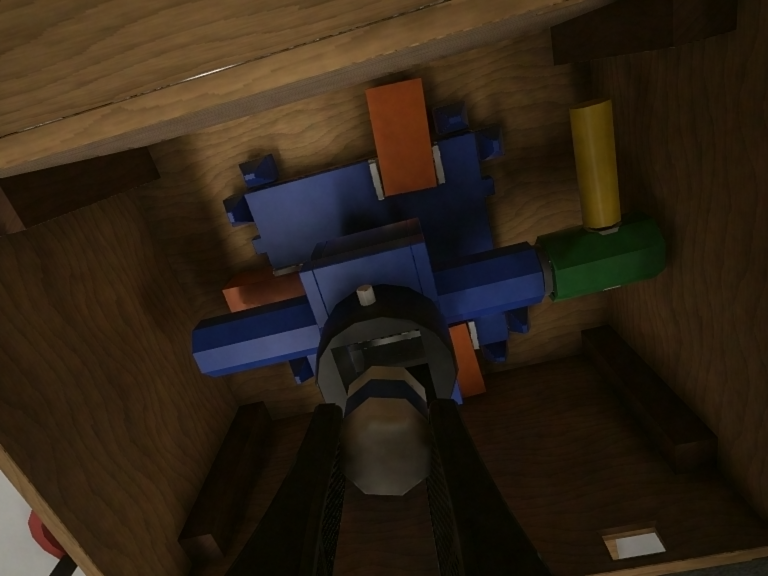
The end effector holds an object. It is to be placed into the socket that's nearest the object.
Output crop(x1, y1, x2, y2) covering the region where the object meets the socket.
crop(300, 290, 560, 550)
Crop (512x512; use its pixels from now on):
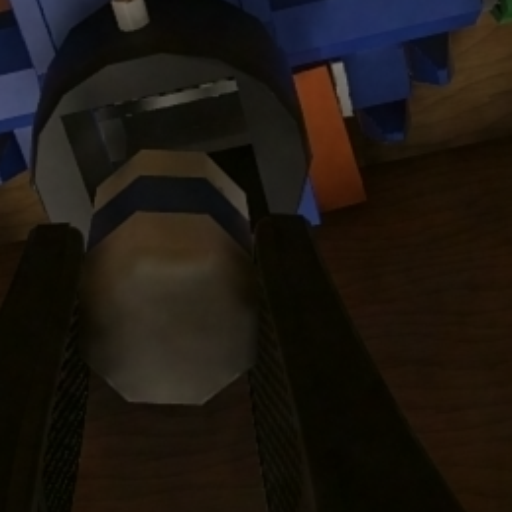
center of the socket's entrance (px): (170, 174)
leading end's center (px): (169, 211)
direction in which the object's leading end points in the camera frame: [0.01, -0.27, 0.96]
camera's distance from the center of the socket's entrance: 14.5 cm
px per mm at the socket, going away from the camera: 5.2
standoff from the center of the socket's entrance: 9.0 mm
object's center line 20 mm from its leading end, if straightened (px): (170, 306)
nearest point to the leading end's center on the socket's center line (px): (170, 208)

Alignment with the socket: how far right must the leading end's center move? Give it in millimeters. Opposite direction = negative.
0.1

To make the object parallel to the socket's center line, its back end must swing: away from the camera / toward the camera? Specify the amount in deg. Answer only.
8° away
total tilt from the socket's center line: 8°
